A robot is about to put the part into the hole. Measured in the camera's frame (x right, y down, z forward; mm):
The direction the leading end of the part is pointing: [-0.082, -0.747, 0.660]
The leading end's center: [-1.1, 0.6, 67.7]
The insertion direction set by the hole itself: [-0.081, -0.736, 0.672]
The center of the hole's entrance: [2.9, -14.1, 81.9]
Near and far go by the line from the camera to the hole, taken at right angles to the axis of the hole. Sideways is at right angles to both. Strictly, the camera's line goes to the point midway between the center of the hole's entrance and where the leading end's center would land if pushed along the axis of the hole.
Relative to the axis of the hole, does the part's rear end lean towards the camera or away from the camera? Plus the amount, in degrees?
Away, 1°
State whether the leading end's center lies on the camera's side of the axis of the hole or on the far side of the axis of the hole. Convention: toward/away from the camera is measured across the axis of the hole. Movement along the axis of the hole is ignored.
Camera's side
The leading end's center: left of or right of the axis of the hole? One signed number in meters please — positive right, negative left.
-0.006
